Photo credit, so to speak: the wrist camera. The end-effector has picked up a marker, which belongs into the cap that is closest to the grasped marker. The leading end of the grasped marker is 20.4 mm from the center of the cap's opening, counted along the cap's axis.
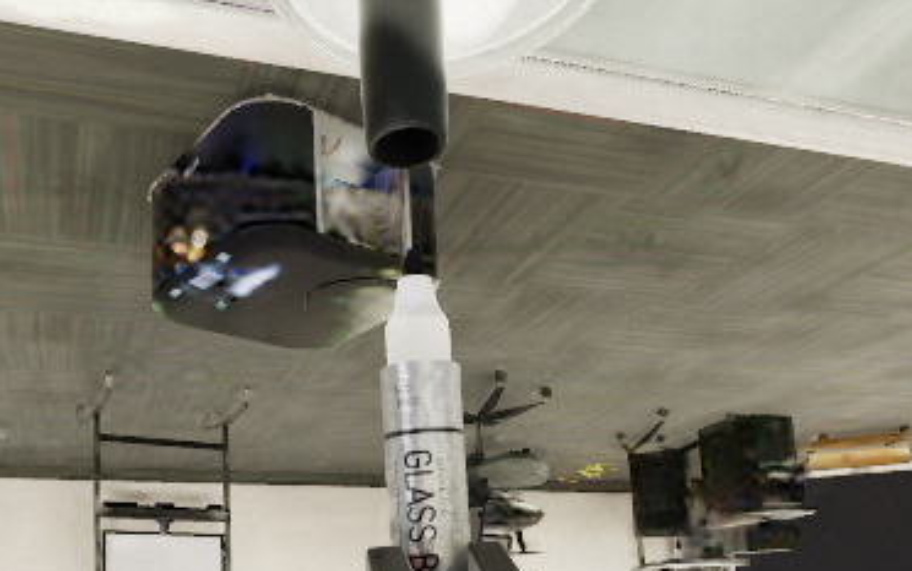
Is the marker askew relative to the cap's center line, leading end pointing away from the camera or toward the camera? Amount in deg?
toward, 6°

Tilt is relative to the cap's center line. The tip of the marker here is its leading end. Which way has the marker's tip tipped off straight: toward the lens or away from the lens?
Toward the lens, by 6°.

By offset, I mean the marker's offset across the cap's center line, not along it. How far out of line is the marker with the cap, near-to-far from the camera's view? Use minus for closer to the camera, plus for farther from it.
+2 mm

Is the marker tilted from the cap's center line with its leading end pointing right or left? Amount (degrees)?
0°
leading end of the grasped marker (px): (412, 248)
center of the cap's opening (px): (406, 147)
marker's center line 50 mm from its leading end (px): (427, 498)
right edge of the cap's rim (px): (441, 143)
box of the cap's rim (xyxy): [373, 127, 440, 166]
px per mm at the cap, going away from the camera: 2.9
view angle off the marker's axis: 70°
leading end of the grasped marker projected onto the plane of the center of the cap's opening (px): (407, 152)
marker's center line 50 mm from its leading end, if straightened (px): (425, 495)
